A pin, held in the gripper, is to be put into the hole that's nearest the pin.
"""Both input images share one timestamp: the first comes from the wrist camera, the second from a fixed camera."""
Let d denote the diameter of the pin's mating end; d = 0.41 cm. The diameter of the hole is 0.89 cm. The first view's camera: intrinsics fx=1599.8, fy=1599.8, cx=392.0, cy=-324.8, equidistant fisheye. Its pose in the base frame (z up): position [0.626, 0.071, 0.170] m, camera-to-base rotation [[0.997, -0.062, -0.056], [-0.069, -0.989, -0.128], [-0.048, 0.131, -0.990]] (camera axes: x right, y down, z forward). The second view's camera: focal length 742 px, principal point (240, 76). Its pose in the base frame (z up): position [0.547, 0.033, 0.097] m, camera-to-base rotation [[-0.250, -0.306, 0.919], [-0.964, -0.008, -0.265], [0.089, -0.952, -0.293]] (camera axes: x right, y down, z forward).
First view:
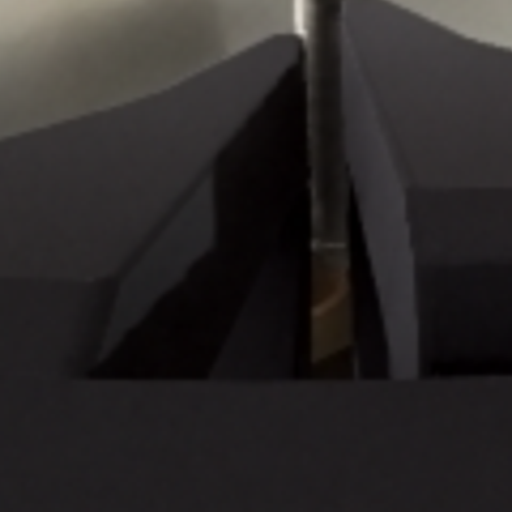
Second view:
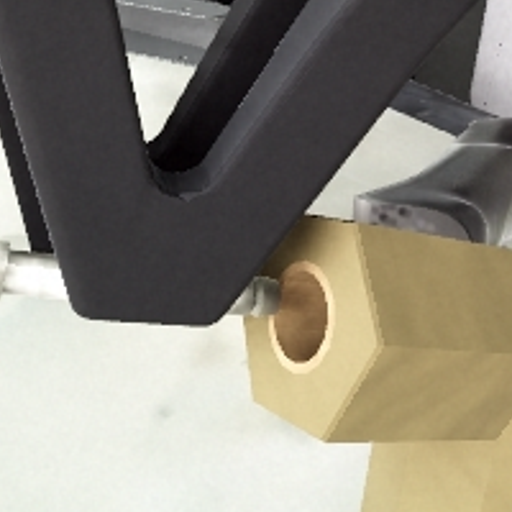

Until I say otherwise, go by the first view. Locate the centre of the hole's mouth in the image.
(294, 276)
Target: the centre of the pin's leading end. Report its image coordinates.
(334, 258)
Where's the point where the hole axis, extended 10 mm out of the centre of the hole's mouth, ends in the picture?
(257, 192)
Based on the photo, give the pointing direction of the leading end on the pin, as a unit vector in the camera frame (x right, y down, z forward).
[0.02, 0.96, 0.28]
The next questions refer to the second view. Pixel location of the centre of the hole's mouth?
(299, 315)
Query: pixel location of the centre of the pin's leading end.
(274, 297)
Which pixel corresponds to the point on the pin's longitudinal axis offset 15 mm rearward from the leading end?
(134, 284)
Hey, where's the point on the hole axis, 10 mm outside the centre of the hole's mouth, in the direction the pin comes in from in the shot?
(215, 308)
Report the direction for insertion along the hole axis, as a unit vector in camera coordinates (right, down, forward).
[0.83, 0.23, 0.50]
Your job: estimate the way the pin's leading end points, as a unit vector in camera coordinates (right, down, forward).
[0.95, 0.17, 0.25]
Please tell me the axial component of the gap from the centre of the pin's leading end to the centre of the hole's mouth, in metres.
0.0008
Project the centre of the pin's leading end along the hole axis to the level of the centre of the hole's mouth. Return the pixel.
(281, 298)
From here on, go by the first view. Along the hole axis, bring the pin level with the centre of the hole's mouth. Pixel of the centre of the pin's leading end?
(337, 265)
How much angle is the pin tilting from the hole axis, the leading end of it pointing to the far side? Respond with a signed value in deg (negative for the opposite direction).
-4
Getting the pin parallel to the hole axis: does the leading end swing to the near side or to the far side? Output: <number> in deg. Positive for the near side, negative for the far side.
-4
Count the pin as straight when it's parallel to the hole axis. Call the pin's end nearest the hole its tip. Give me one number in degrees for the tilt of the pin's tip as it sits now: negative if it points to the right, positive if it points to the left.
+16°
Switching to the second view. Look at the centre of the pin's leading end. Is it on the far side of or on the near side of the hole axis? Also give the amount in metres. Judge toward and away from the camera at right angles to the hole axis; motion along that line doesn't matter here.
0.0034 m to the far side
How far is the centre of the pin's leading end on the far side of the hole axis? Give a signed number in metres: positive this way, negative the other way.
0.0034
